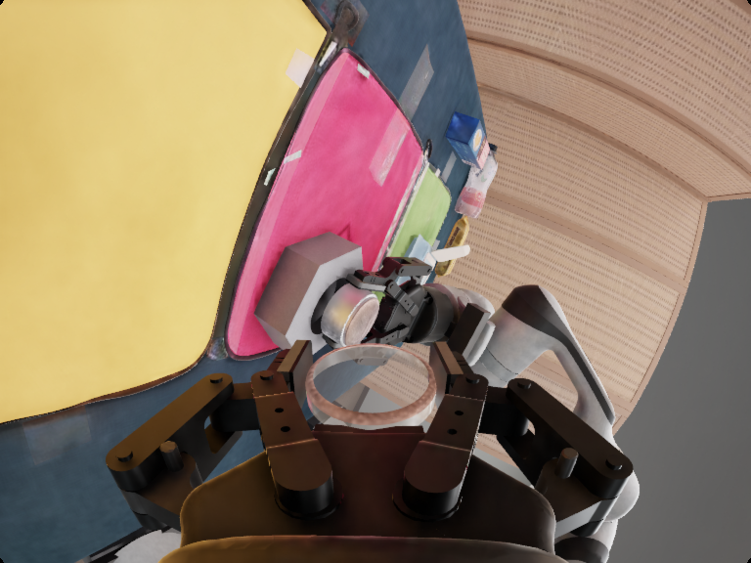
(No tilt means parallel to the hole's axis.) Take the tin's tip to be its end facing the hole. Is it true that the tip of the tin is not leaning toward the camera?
Yes
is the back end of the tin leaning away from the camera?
no
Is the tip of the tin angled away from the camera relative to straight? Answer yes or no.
yes
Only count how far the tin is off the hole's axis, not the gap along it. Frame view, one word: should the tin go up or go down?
down
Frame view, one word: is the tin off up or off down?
up
